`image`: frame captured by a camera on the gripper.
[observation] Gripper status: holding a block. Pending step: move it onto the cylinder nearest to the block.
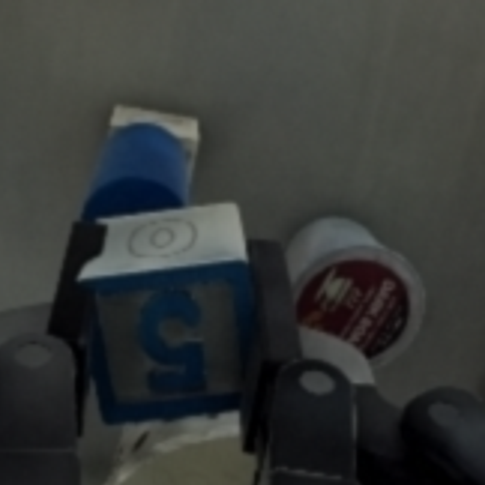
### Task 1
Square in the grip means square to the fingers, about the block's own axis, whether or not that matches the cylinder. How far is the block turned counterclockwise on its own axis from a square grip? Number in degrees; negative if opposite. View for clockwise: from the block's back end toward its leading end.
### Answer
+13.2
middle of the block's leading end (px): (173, 278)
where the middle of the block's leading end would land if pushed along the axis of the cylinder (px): (173, 199)
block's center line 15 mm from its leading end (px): (173, 311)
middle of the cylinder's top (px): (134, 228)
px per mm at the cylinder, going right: 3.8
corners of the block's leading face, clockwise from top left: (91, 219), (237, 201), (251, 333), (114, 348)
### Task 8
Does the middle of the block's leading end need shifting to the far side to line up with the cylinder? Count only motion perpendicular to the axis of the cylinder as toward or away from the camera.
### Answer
yes
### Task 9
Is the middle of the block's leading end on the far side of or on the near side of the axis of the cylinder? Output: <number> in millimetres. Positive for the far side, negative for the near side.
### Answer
-8.7
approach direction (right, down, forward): [0.03, -0.36, 0.93]
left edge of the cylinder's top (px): (79, 224)
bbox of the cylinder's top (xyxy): [79, 176, 190, 278]
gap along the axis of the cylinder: 48.8 mm
